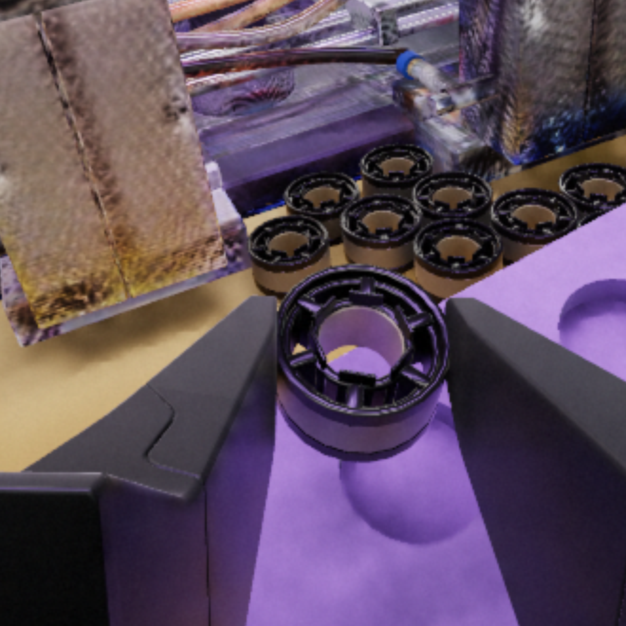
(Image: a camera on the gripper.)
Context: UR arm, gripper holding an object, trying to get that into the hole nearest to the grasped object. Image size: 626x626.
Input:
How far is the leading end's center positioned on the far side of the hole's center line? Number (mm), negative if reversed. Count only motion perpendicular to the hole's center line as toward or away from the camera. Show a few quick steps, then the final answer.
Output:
Leading end at [355, 382], hole at [412, 464]
Gap along the axis ≈ 29.3 mm
Pushed straight in, it lands at [357, 449]
Its miss has a component of 9.5 px further from the camera
Scale that way ≈ 5.42 px/mm
Offset = 9.5 / 5.42 = 1.8 mm
Final answer: 1.8
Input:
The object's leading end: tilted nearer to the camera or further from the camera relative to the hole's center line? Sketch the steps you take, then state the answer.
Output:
If it were straight, the object would be seen about 24° from end-on
It's seen about 30° from end-on
Its tail end leans 30 - 24 = 6° further from the camera, so its leading end points nearer to the camera
Final answer: Nearer
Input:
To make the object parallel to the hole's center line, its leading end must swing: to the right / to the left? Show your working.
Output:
Leading end at [355, 382]
10 mm back along its center line: [359, 348]
If it were straight, that would be at [353, 353]
The difference has a component of 5.7 px to the right
At about 6.83 px/mm, that's 5.7 / 6.83 = 0.8 mm
Its tail end leans asin(0.8 / 10) = 5° that way, so its leading end points to the left
Final answer: Right
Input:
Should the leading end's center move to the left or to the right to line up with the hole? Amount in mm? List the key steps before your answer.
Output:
Leading end at [355, 382], hole at [412, 464]
Gap along the axis ≈ 29.3 mm
Pushed straight in, it lands at [357, 449]
Its miss has a component of 54.9 px to the left
Scale that way ≈ 5.48 px/mm
Offset = 54.9 / 5.48 = 10.0 mm
Final answer: Right, 10.0 mm
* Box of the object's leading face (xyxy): [273, 313, 438, 462]
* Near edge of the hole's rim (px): [411, 544]
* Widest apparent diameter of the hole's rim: 157 px
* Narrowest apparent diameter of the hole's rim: 143 px
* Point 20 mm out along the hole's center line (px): [417, 422]
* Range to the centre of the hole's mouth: 14.9 cm
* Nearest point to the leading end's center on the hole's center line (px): [419, 398]
